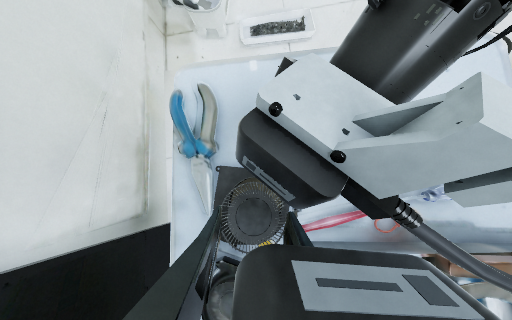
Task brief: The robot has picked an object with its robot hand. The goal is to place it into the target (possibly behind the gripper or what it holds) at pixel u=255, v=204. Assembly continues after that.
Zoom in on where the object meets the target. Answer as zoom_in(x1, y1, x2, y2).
zoom_in(200, 140, 330, 270)
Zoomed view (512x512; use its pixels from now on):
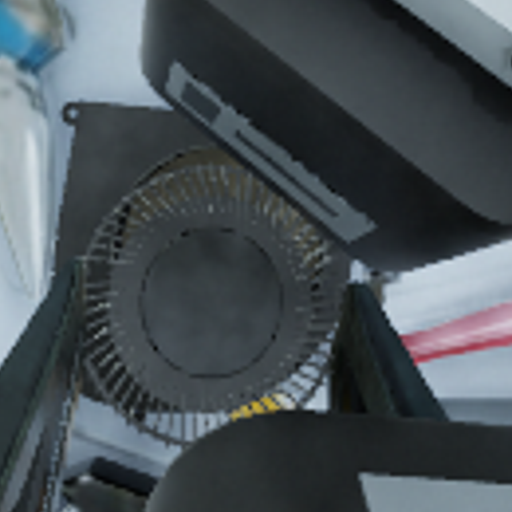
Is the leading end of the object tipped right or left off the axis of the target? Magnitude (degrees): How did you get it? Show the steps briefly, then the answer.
Leading end at (210,299)
10 mm back along its center line: (213,302)
If it were straight, that would be at (205,310)
The difference has a component of 7.7 px right
At about 4.82 px/mm, that's 7.7 / 4.82 = 1.6 mm
Its rear end leans asin(1.6 / 10) = 9° that way, so its leading end points left
Answer: Left, 9 deg
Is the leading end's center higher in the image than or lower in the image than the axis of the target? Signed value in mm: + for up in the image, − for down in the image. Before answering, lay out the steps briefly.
Leading end at (210,299), target at (216,252)
Gap along the axis ≈ 40.9 mm
Pushed straight in, it lands at (225,264)
Its miss has a component of 11.7 px down in the image
Scale that way ≈ 3.57 px/mm
Offset = 11.7 / 3.57 = 3.3 mm
Answer: -3.3
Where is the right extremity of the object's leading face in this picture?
(341,300)
